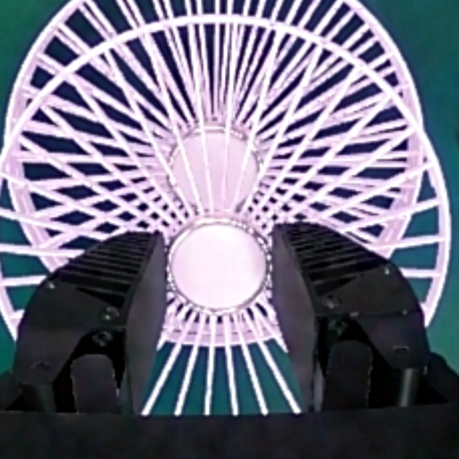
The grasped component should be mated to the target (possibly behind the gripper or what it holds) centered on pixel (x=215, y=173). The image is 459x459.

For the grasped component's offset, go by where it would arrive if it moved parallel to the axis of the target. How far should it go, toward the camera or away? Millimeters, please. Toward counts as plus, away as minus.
+19 mm
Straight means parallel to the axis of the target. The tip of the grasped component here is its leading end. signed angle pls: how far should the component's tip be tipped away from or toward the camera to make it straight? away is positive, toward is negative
-5°
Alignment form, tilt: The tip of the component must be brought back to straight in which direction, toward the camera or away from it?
The tip must be brought back 5° toward the camera.
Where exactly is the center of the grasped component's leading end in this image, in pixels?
(218, 252)
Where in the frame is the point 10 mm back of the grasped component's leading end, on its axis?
(218, 265)
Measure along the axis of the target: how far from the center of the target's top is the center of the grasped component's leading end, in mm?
19 mm
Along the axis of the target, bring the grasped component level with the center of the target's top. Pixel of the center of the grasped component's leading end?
(217, 226)
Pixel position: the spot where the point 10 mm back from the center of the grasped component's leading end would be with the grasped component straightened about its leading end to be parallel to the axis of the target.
(218, 268)
